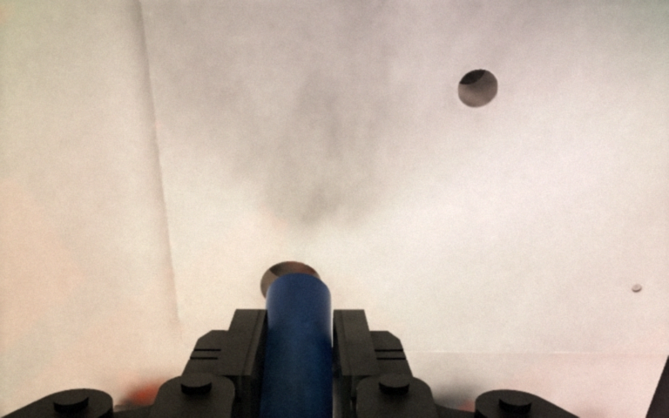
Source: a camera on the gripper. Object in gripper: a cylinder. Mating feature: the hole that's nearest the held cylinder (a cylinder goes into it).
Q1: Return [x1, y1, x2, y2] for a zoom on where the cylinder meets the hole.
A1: [150, 118, 450, 418]
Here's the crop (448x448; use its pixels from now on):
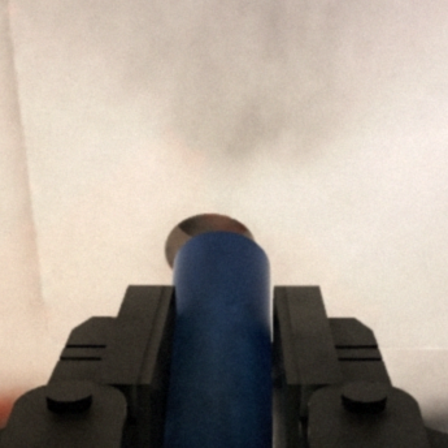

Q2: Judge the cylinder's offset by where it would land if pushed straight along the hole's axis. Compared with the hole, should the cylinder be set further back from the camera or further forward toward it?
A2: Further back

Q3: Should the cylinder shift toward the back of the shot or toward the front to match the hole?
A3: Toward the back

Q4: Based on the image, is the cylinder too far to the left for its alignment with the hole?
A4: No

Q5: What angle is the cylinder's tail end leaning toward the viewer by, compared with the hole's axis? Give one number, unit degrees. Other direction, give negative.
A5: -3

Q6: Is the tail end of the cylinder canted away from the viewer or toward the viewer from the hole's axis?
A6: Away
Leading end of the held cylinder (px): (222, 266)
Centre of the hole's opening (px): (211, 251)
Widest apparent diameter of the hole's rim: 91 px
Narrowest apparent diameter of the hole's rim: 72 px
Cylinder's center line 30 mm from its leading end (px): (216, 410)
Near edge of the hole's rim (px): (212, 214)
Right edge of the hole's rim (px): (257, 253)
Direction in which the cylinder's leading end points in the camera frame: [-0.01, -0.58, 0.82]
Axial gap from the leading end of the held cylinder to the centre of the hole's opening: 17.2 mm
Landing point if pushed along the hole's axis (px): (225, 204)
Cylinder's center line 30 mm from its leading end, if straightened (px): (216, 401)
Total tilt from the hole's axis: 3°
